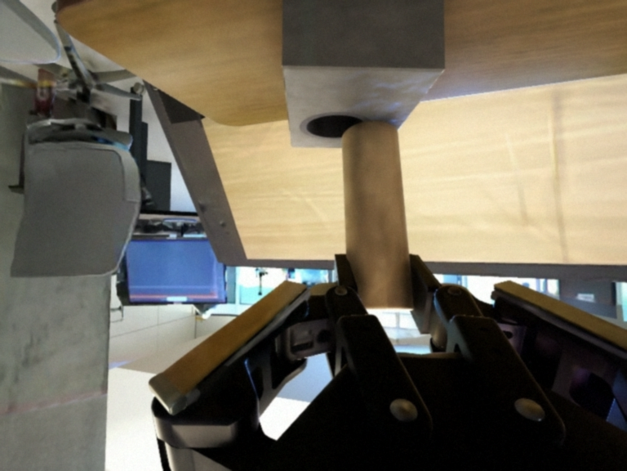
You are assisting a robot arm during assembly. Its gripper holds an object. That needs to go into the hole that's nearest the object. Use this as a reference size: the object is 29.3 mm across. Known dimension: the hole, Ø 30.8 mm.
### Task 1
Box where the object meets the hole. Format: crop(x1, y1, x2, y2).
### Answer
crop(200, 90, 520, 410)
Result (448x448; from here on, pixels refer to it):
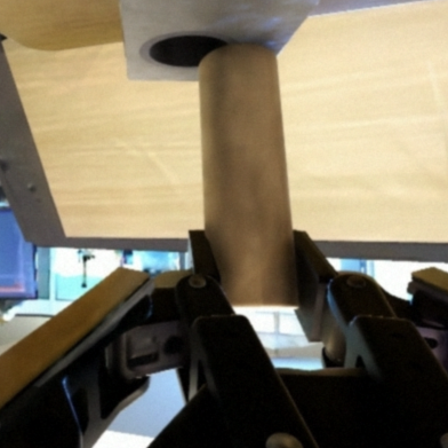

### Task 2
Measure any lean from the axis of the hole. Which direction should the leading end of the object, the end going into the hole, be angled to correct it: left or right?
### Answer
right

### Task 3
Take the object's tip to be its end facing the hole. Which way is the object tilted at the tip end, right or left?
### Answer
Left

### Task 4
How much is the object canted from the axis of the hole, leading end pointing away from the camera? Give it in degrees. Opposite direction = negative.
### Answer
13

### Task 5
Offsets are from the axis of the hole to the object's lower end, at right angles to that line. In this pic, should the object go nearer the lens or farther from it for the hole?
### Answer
Nearer

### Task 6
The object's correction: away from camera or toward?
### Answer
Toward the camera.

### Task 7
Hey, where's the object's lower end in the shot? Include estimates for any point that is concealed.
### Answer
[237, 65]

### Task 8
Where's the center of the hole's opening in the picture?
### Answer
[190, 52]

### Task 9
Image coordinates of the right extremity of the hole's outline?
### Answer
[232, 50]

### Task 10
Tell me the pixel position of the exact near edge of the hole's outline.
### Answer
[188, 35]

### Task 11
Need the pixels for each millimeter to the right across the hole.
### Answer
2.7

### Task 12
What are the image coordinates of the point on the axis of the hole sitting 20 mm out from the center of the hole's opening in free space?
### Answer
[190, 106]

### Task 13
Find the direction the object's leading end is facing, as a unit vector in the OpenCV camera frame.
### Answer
[-0.01, -0.96, 0.28]

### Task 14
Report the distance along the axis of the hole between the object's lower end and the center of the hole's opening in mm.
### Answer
3.3 mm

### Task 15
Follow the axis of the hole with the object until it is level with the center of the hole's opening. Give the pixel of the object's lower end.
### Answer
[237, 56]

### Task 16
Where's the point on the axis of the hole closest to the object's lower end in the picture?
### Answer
[190, 61]
